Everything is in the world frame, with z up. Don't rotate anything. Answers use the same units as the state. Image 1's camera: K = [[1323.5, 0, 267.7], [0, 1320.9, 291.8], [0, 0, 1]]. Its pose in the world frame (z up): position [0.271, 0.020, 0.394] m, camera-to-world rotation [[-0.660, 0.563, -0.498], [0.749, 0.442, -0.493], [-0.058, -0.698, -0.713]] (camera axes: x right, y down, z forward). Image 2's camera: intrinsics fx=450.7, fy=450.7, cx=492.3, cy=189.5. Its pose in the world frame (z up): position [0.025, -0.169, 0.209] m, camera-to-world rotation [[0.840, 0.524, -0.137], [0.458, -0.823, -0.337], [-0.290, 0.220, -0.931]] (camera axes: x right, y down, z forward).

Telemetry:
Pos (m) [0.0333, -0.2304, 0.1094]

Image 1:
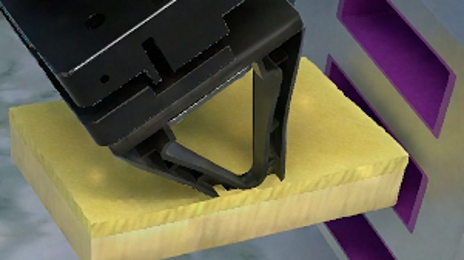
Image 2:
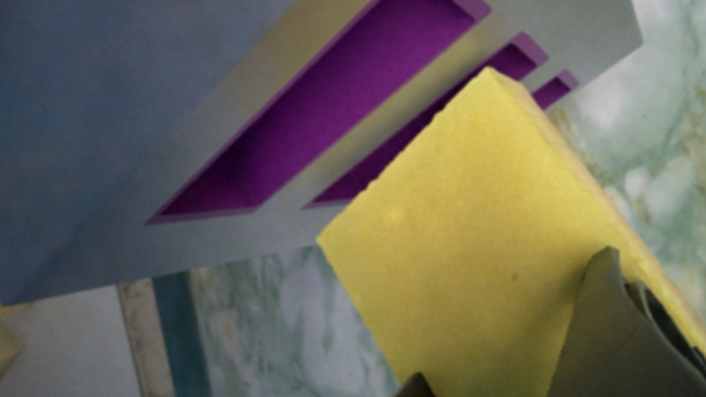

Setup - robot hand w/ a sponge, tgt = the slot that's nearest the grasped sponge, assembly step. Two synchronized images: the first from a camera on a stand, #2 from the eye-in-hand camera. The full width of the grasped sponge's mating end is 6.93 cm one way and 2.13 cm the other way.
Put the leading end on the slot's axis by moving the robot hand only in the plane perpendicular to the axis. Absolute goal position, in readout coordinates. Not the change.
[0.0359, -0.2264, 0.1064]
